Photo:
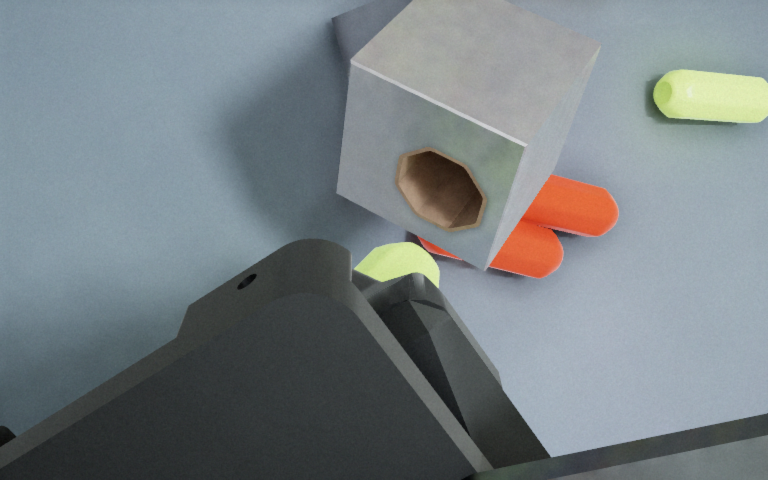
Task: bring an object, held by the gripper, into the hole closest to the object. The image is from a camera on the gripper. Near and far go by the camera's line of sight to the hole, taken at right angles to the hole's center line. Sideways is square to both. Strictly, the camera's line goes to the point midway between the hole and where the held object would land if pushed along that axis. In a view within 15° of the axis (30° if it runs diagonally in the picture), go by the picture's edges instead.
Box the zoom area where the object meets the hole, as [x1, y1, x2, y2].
[330, 50, 570, 290]
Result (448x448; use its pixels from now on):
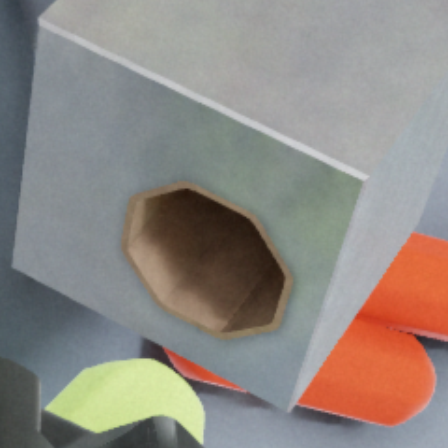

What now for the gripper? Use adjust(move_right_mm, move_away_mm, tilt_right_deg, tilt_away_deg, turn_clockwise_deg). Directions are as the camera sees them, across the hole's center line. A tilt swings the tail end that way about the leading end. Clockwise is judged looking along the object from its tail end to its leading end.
adjust(-6.4, -7.8, 6, -13, 0)

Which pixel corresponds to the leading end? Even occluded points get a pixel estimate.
(170, 391)

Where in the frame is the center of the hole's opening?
(204, 263)

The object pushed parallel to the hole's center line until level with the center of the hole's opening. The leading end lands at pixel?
(219, 326)
